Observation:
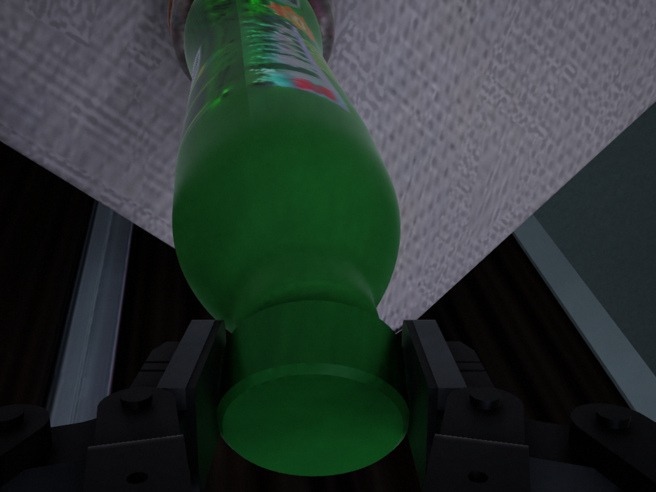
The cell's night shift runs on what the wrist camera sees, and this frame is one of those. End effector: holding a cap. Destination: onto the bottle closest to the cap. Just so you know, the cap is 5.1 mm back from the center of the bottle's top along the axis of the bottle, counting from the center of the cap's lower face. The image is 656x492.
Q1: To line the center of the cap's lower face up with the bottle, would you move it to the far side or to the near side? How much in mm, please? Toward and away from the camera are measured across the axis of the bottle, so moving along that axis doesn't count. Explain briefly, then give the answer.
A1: Leading end at x=313, y=361, bottle at x=310, y=345
Gap along the axis ≈ 5.1 mm
Pushed straight on, it lands at x=311, y=346
Its miss has a component of 1.0 px to the far side
Scale that way ≈ 3.3 px/mm
Offset = 1.0 / 3.3 = 0.3 mm
Answer: 0.3 mm to the near side
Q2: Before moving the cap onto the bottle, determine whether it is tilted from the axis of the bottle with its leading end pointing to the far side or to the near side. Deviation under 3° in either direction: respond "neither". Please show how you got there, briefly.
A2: If it were straight, the cap would be seen about 43° from end-on
It's seen about 52° from end-on
Its back end leans 52 - 43 = 9° to the far side, so its leading end points to the near side
Answer: Near side
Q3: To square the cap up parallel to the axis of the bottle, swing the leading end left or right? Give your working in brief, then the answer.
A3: Leading end at x=313, y=361
10 mm back along its center line: x=313, y=399
If it were straight, that would be at x=319, y=393
The difference has a component of 7.5 px left
At about 4.72 px/mm, that's 7.5 / 4.72 = 1.6 mm
Its back end leans asin(1.6 / 10) = 9° that way, so its leading end points right
Answer: Left
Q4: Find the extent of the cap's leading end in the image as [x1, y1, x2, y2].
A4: [223, 300, 403, 413]
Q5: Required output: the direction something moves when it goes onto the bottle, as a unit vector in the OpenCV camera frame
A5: [-0.14, -0.54, 0.83]
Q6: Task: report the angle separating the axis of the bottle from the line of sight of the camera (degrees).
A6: 41
